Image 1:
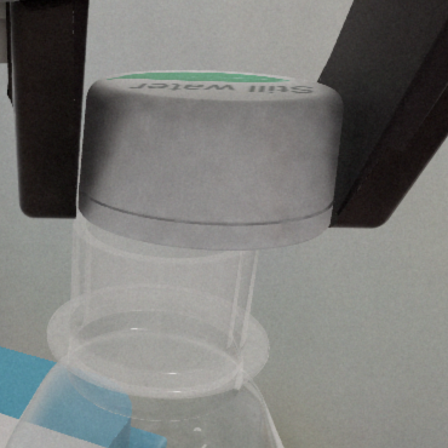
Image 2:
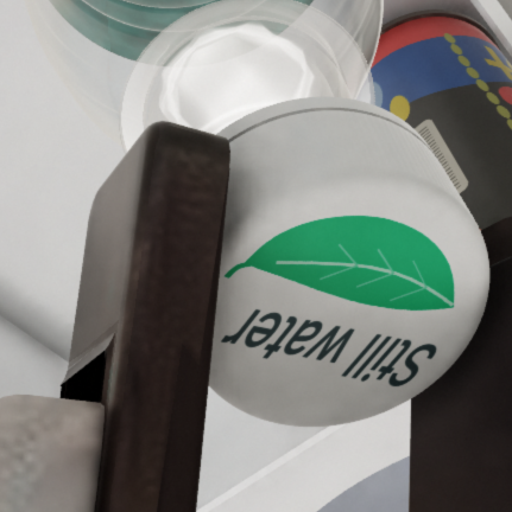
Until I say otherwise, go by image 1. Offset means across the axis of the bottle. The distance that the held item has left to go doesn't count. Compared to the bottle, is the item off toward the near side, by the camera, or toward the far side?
Toward the near side, 1 mm.
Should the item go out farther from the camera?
Yes
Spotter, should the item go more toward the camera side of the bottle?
No
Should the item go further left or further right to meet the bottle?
left
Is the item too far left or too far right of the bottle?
right
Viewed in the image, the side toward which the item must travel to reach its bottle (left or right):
Left
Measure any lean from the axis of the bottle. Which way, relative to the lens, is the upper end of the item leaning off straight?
Away from the lens
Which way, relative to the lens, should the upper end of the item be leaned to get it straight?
Toward the lens
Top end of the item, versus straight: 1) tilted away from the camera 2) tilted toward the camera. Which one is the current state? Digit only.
1
